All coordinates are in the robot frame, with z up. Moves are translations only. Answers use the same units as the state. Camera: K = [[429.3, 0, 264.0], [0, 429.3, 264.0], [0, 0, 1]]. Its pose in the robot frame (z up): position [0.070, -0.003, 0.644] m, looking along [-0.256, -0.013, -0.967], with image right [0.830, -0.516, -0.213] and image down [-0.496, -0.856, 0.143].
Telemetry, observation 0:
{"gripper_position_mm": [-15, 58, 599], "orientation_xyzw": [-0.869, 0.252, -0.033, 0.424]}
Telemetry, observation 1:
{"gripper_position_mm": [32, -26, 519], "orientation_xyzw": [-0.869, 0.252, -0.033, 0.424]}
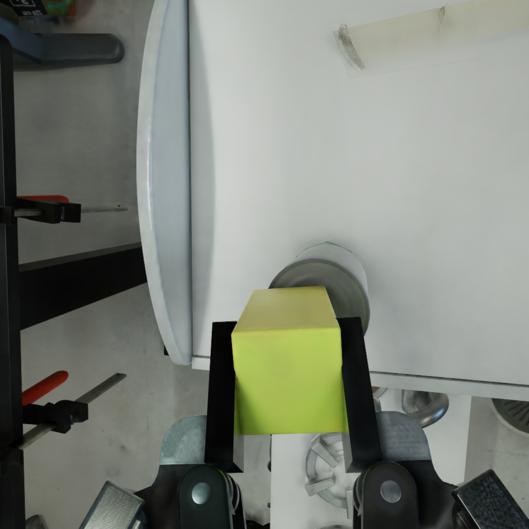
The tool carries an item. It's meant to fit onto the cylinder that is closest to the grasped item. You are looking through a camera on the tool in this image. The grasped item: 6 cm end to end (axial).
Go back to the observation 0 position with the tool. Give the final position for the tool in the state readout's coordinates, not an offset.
[-15, 58, 599]
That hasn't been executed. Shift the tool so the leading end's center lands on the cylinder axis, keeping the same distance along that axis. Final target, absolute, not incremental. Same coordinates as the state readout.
[41, -28, 519]
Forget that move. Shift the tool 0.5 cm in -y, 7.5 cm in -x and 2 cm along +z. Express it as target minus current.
[-75, -5, 20]
